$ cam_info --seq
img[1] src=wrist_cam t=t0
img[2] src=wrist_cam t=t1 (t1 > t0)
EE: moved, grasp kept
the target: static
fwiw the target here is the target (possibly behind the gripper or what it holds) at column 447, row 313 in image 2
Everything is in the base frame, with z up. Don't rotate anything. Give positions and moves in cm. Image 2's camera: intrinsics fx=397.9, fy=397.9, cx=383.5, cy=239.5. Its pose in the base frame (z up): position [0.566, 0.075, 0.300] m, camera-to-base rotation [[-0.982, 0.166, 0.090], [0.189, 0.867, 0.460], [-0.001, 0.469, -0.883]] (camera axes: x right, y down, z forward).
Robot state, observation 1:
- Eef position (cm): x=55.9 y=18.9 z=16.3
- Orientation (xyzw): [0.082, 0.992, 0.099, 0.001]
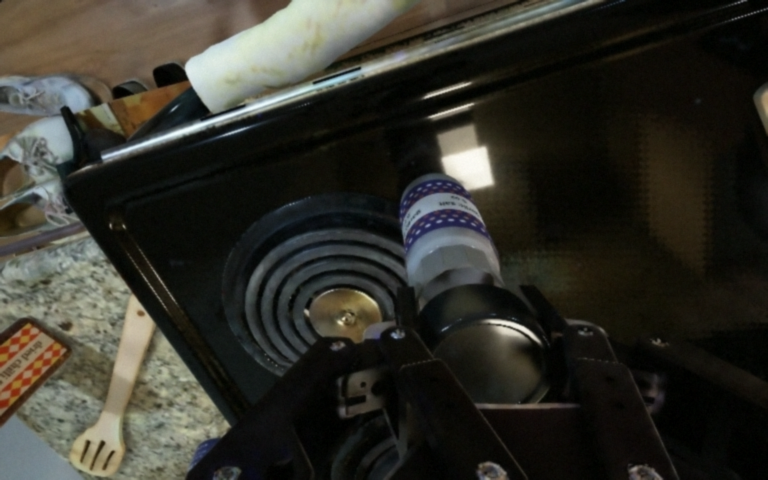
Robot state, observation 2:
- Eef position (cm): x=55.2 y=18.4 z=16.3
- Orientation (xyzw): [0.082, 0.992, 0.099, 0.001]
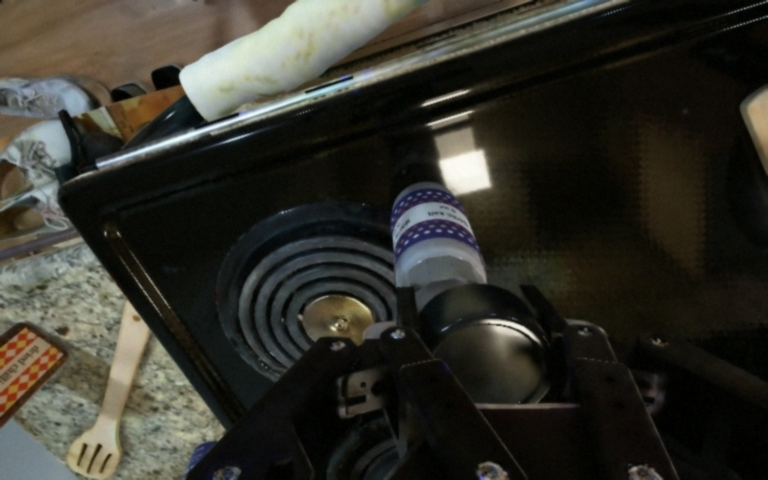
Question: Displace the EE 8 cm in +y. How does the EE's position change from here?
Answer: x=0.0 y=8.0 z=0.0
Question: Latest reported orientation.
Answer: [0.082, 0.992, 0.099, 0.001]
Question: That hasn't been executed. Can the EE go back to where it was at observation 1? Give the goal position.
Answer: x=55.9 y=18.9 z=16.3
